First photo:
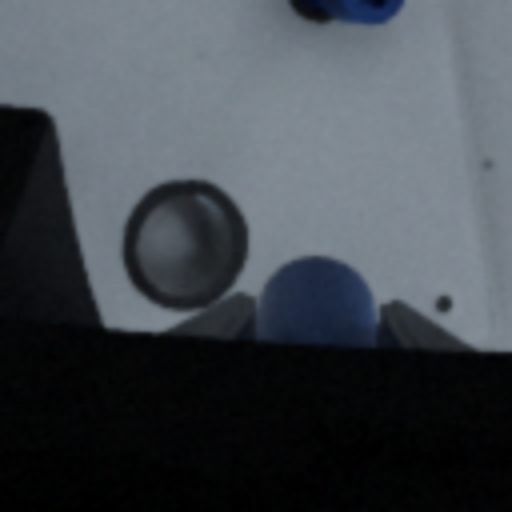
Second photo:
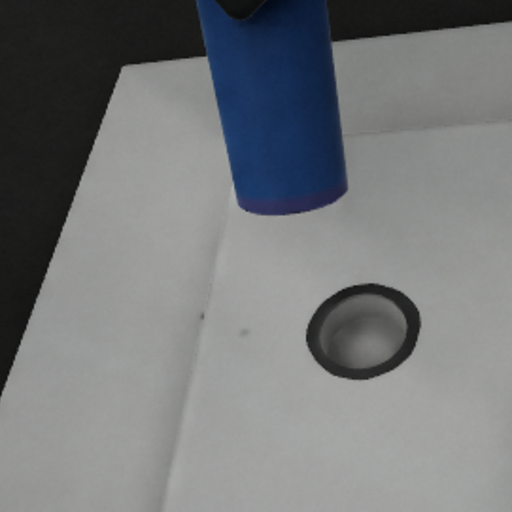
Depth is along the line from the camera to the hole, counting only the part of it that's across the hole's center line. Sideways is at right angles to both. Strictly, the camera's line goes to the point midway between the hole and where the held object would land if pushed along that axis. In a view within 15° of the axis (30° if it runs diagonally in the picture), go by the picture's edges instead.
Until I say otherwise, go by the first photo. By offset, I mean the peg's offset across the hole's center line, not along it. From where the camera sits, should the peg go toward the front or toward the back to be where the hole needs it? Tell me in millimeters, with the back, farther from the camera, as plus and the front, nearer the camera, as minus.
-4.1 mm

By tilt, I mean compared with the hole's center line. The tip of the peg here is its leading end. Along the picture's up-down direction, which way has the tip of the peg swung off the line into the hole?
Upward

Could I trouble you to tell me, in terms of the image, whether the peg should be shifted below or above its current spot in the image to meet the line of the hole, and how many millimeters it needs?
Above, 1.2 mm

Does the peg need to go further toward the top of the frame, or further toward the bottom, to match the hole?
Further toward the top

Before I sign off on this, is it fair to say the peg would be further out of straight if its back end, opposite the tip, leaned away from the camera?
No

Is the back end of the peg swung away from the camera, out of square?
No
